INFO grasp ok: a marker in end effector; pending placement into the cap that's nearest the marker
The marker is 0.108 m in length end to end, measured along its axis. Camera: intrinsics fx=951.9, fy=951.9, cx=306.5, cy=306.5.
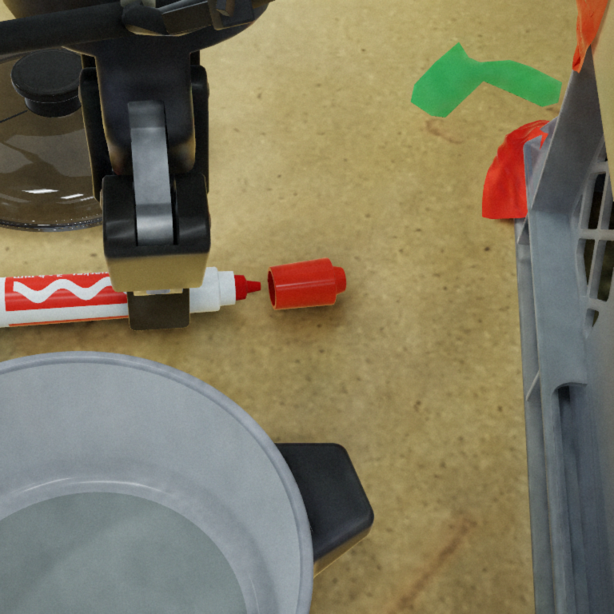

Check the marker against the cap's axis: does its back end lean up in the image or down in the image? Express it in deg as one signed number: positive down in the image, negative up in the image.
-4

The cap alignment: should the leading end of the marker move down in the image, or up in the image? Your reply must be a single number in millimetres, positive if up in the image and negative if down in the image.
-1.4

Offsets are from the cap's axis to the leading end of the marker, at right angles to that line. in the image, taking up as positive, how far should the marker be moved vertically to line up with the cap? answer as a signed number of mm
-1.4 mm

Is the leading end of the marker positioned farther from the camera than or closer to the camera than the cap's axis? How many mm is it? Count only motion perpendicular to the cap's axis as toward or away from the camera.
Hard to tell from this view: somewhere between 7.0 mm closer and 3.0 mm farther. A closer look or another angle would help.

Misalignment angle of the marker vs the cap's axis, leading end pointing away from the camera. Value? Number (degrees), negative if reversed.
-2

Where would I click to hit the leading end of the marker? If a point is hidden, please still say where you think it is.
(260, 286)

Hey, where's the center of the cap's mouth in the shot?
(271, 288)

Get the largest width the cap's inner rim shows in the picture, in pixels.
35 px

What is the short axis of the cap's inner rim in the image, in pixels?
6 px

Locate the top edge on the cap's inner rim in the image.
(269, 270)

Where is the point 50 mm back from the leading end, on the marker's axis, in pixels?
(123, 294)

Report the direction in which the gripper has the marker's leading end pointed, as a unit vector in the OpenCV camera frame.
[0.98, -0.07, 0.17]

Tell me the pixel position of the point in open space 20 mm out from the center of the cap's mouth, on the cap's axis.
(218, 295)

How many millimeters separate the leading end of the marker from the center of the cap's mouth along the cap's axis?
4.3 mm
